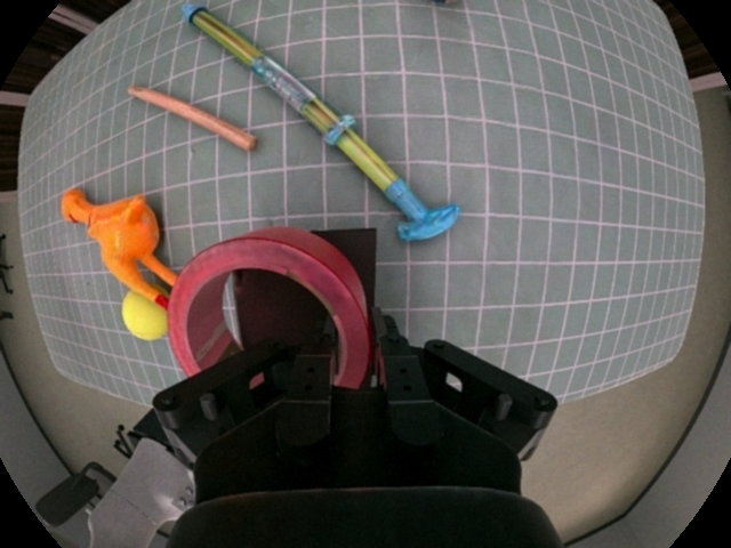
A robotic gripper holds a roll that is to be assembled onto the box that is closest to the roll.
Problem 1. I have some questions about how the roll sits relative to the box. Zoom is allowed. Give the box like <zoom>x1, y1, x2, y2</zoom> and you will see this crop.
<zoom>110, 130, 490, 510</zoom>
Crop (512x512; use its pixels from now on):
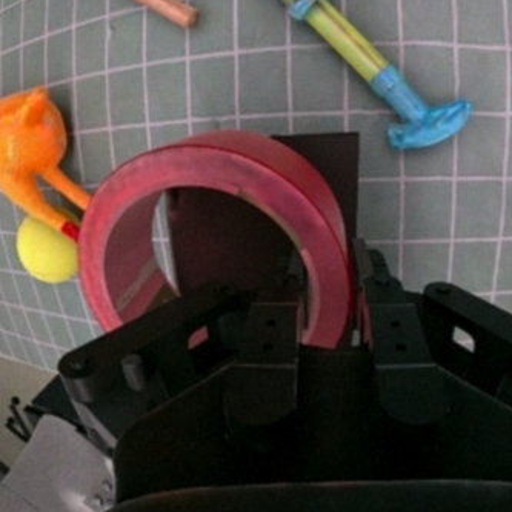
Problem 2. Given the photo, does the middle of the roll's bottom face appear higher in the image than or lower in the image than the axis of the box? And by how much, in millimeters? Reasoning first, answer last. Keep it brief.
Leading end at (230, 246), box at (256, 253)
Gap along the axis ≈ 13.3 mm
Pushed straight on, it lands at (239, 236)
Its miss has a component of 16.5 px up in the image
Scale that way ≈ 1.9 px/mm
Offset = 16.5 / 1.9 = 8.7 mm
Final answer: higher, 8.7 mm
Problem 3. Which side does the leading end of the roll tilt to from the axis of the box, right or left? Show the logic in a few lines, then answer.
Leading end at (230, 246)
30 mm back along its center line: (214, 277)
If it were straight, that would be at (206, 274)
The difference has a component of 7.0 px right
At about 2.35 px/mm, that's 7.0 / 2.35 = 3.0 mm
Its rear end leans asin(3.0 / 30) = 6° that way, so its leading end points left
Final answer: left
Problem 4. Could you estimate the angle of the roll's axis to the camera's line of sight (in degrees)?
28°
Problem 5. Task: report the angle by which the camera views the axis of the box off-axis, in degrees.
28°
